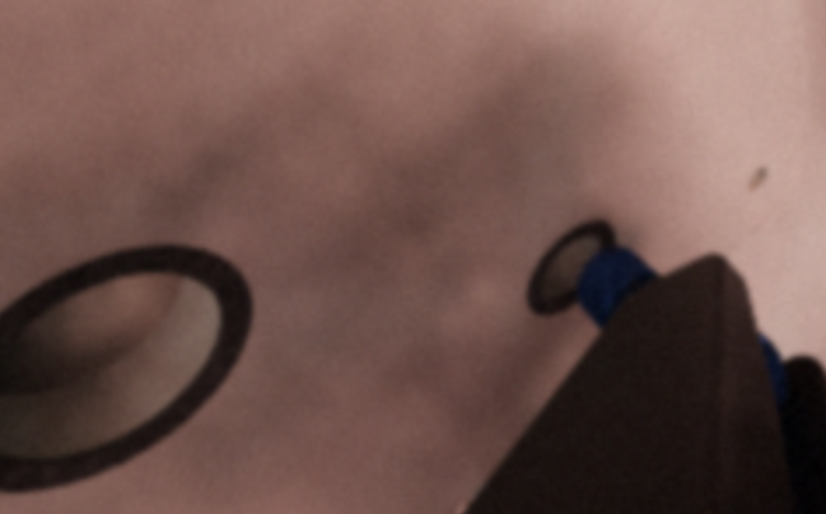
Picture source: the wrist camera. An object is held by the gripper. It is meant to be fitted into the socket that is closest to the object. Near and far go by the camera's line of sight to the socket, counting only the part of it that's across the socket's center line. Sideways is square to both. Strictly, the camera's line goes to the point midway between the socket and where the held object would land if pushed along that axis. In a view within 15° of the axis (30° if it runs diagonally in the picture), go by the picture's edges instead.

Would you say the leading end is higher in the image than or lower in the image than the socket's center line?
higher
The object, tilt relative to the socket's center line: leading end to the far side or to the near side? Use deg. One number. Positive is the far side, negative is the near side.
27
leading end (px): [609, 280]
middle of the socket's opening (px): [573, 268]
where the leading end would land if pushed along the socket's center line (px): [584, 256]
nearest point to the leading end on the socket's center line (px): [597, 293]
